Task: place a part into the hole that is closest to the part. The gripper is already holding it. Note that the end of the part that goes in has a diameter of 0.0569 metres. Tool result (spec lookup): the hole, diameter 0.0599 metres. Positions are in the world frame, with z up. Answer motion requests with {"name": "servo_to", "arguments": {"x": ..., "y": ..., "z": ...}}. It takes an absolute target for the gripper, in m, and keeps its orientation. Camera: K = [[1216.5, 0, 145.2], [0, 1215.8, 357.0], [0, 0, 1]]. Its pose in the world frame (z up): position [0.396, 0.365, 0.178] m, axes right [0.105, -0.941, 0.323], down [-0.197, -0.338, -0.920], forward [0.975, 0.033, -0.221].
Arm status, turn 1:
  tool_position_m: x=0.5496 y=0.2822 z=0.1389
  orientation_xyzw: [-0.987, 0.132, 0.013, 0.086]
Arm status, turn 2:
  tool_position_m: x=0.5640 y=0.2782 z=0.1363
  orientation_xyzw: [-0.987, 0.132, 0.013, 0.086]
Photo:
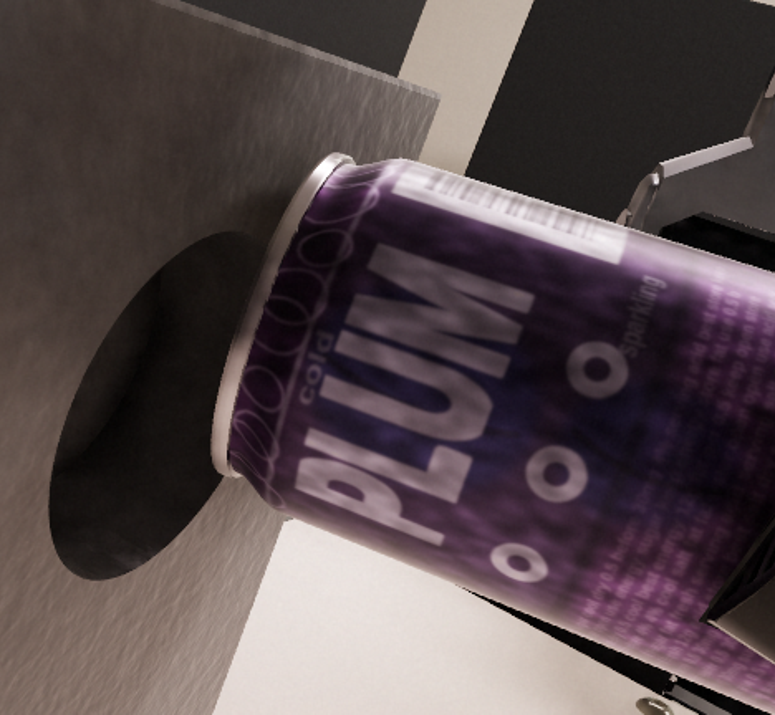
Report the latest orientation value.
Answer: [-0.987, 0.132, 0.013, 0.086]
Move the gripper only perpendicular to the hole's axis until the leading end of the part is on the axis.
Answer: {"name": "servo_to", "arguments": {"x": 0.5581, "y": 0.2813, "z": 0.1168}}
